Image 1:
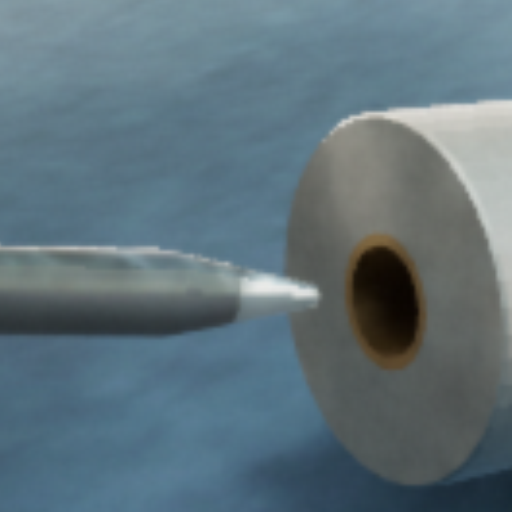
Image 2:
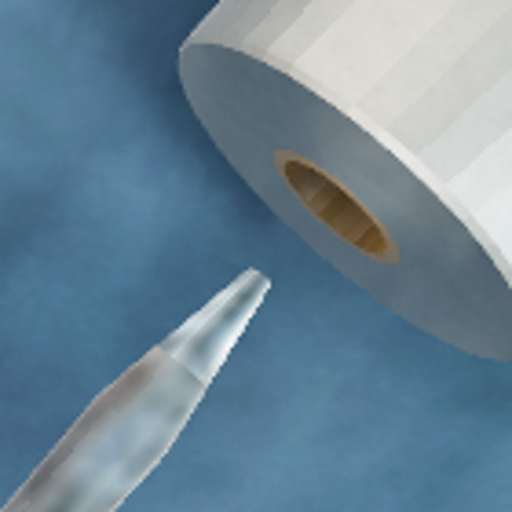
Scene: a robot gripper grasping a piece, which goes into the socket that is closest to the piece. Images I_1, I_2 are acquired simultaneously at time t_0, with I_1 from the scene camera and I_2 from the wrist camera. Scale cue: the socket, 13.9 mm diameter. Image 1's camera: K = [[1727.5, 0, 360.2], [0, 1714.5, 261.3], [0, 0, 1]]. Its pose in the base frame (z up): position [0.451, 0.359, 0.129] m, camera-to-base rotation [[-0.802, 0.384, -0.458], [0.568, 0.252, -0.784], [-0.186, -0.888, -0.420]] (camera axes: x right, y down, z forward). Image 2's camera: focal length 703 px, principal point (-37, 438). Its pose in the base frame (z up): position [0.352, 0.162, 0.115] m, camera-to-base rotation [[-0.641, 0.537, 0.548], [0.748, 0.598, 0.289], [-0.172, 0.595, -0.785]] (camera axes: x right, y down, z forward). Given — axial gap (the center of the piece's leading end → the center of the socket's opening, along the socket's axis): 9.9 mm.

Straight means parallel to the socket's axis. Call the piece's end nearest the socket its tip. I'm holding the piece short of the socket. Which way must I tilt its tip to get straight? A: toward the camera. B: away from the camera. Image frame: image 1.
A

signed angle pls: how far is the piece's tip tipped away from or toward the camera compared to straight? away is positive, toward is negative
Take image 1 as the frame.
+5°

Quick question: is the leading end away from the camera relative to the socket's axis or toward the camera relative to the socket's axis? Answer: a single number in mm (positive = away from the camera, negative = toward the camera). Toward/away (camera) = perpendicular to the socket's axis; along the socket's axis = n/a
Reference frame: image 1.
+0.3

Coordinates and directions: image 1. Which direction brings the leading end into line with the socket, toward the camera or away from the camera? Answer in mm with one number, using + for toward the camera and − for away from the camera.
+0.3

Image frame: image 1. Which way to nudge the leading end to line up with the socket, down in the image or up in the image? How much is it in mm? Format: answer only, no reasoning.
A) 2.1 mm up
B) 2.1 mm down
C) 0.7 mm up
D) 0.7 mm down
B

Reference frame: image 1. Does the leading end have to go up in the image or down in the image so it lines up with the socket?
Down

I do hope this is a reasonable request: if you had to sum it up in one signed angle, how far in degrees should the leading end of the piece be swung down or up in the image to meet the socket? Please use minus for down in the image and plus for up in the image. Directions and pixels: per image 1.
+8°

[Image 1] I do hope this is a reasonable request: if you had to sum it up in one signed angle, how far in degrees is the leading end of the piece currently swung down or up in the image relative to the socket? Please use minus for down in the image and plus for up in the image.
-8°
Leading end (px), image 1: (311, 295)
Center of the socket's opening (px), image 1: (384, 302)
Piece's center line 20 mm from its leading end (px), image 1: (167, 293)
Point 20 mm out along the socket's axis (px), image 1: (242, 325)
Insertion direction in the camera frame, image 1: [0.82, -0.12, 0.56]
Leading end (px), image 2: (259, 276)
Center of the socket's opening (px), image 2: (334, 208)
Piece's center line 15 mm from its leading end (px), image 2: (164, 385)
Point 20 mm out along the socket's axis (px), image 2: (188, 346)
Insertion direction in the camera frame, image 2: [0.66, -0.68, -0.31]
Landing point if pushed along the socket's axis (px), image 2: (337, 203)
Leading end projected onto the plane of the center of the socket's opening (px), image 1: (380, 285)

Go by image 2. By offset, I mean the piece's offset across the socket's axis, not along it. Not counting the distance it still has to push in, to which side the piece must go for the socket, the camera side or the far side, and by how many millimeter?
To the far side, 2.1 mm.

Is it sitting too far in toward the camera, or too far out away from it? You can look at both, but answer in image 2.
Too far in toward the camera

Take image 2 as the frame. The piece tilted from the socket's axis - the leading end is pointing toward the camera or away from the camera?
Away

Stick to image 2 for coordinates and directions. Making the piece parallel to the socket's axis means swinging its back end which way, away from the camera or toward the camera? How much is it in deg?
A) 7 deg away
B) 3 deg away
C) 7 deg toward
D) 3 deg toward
A
